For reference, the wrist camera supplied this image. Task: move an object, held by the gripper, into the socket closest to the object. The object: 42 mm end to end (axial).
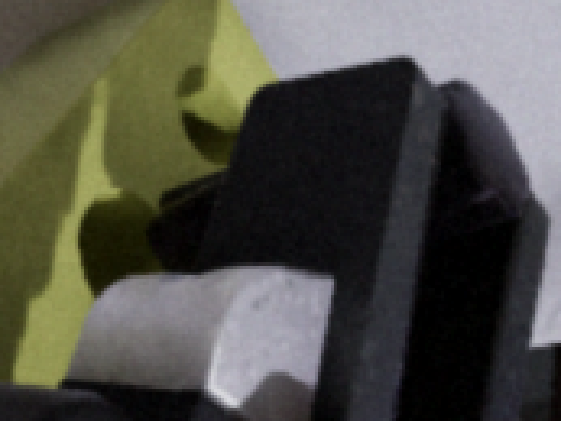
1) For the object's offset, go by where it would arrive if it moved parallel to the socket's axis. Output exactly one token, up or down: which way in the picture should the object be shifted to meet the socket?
up
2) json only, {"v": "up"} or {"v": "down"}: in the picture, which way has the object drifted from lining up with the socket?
{"v": "down"}
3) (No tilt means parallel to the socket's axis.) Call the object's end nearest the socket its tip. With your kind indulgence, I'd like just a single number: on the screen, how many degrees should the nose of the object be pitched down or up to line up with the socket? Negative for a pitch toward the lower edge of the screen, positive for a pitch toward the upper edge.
+3°
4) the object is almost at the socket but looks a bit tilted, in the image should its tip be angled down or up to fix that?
its tip should be angled up.
